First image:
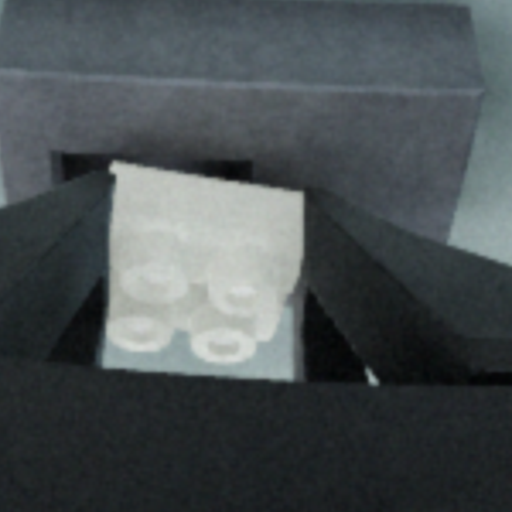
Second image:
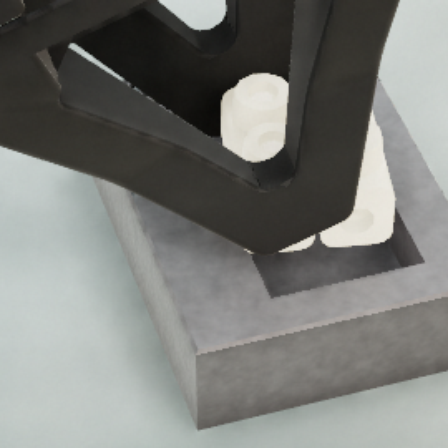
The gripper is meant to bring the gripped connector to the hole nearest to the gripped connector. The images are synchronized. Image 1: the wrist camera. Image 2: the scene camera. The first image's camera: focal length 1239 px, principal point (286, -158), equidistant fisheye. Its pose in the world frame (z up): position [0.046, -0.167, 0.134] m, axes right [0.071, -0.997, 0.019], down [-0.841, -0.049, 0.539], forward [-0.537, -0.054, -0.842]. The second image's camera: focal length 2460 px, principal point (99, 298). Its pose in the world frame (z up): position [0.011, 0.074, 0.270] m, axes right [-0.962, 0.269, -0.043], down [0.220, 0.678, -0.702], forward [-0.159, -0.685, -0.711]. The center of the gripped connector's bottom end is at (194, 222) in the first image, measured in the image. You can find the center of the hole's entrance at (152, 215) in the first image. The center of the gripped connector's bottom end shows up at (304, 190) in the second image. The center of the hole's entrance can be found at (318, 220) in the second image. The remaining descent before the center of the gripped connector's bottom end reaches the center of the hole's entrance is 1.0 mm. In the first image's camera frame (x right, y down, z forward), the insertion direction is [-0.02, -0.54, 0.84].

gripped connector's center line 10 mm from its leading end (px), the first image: (191, 286)
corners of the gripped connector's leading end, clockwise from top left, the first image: (114, 154), (306, 186), (266, 282), (90, 254)
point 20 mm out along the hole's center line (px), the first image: (143, 345)
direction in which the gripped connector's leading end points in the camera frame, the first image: [-0.02, -0.55, 0.83]
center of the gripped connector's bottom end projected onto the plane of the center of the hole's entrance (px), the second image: (304, 196)
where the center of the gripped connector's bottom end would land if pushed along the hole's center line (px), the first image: (194, 216)
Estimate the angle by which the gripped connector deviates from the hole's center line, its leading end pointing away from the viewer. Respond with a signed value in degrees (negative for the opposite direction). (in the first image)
-0.8
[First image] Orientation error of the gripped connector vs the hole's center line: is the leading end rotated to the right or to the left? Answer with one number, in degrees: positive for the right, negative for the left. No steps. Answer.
0.0
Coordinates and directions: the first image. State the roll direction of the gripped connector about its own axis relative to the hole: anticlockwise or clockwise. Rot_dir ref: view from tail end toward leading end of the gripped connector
clockwise
